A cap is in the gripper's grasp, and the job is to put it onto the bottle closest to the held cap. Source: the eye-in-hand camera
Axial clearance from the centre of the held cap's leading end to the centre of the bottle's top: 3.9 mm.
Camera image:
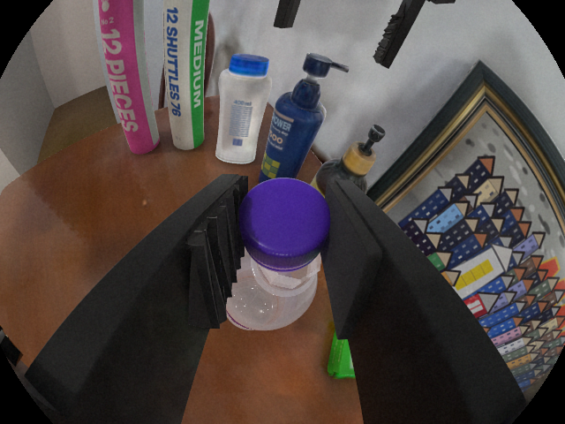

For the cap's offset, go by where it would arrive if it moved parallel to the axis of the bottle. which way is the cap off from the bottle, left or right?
left

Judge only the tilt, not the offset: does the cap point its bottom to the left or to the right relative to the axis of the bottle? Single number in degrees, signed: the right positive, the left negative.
+11.4

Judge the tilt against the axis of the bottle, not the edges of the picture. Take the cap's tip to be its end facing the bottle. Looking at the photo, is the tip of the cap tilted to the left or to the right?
To the right.

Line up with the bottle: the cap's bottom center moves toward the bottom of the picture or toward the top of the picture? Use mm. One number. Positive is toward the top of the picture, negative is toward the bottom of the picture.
-5
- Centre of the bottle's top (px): (293, 252)
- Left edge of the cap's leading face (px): (243, 234)
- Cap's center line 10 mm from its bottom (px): (284, 221)
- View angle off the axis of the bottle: 25.7°
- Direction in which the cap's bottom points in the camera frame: [-0.03, 0.54, 0.84]
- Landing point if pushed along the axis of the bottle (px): (281, 239)
